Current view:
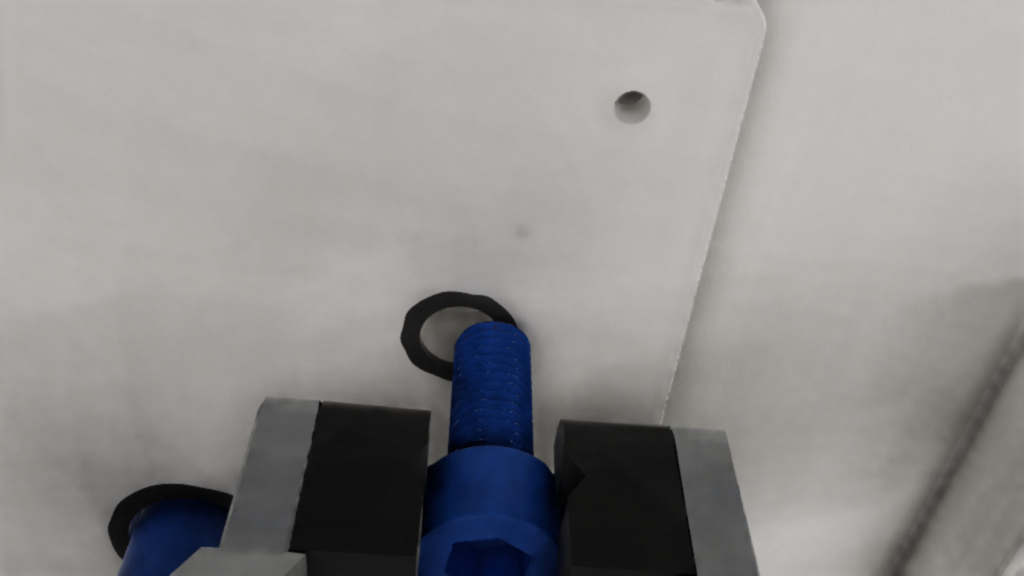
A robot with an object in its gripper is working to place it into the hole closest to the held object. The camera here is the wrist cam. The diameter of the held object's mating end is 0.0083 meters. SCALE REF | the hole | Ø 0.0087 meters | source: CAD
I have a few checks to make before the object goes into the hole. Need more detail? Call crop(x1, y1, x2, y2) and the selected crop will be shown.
crop(290, 186, 680, 576)
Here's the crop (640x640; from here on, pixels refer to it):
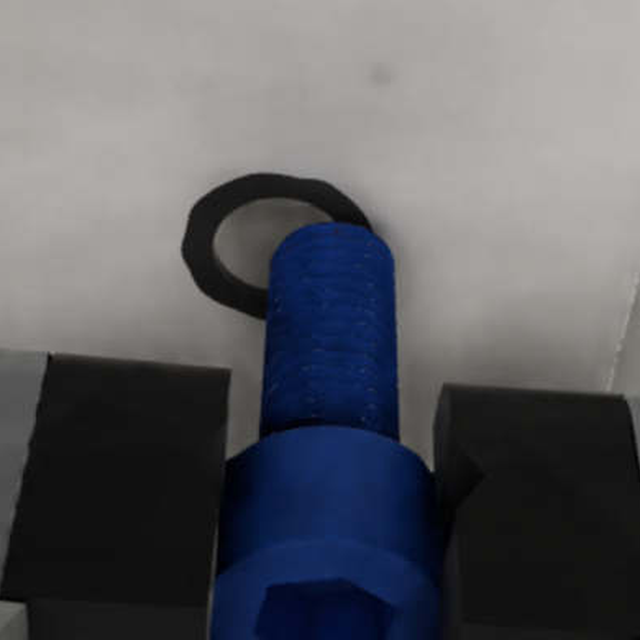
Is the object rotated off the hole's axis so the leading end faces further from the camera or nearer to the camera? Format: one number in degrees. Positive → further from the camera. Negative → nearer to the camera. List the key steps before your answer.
If it were straight, the object would be seen about 40° from end-on
It's seen about 40° from end-on
Its back end leans 40 - 40 = 0°
Answer: 0
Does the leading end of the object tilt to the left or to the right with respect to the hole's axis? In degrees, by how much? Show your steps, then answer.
Leading end at (332, 264)
20 mm back along its center line: (325, 497)
If it were straight, that would be at (327, 498)
The difference has a component of 1.2 px to the left
At about 17.97 px/mm, that's 1.2 / 17.97 = 0.1 mm
Its back end leans asin(0.1 / 20) = 0° that way
Answer: 0°
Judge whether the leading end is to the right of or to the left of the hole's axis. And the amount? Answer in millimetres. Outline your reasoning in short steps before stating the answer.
Leading end at (332, 264), hole at (279, 250)
Gap along the axis ≈ 1.0 mm
Pushed straight in, it lands at (332, 254)
Its miss has a component of 52.9 px to the right
Scale that way ≈ 15.14 px/mm
Offset = 52.9 / 15.14 = 3.5 mm
Answer: right, 3.5 mm
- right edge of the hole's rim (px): (346, 253)
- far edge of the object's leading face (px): (329, 311)
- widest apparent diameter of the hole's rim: 134 px
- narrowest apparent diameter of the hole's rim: 102 px
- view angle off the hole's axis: 40°
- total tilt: 0°
